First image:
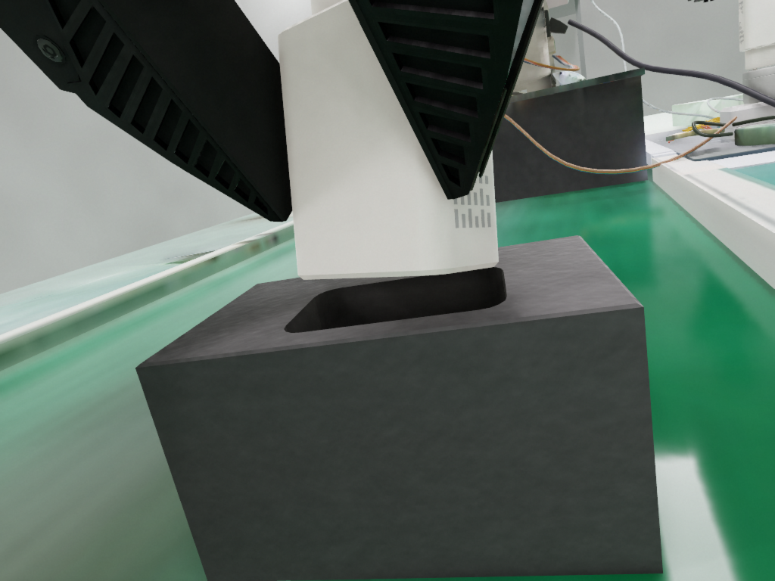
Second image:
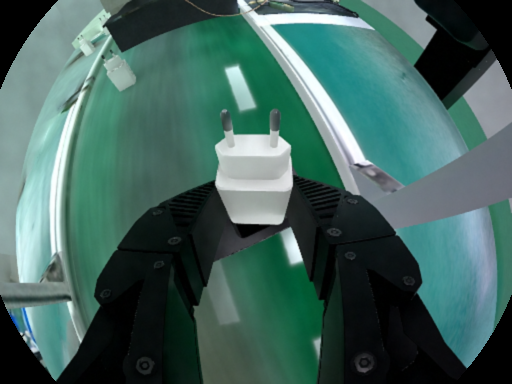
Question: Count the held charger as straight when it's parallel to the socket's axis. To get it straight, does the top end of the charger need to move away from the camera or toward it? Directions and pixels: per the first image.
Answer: Toward

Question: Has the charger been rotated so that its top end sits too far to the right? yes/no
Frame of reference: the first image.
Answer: yes

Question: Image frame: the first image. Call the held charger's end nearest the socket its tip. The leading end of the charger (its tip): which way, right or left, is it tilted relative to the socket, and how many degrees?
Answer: Left, 7°

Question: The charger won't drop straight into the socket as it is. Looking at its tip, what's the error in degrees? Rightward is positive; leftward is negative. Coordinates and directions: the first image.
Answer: -7°
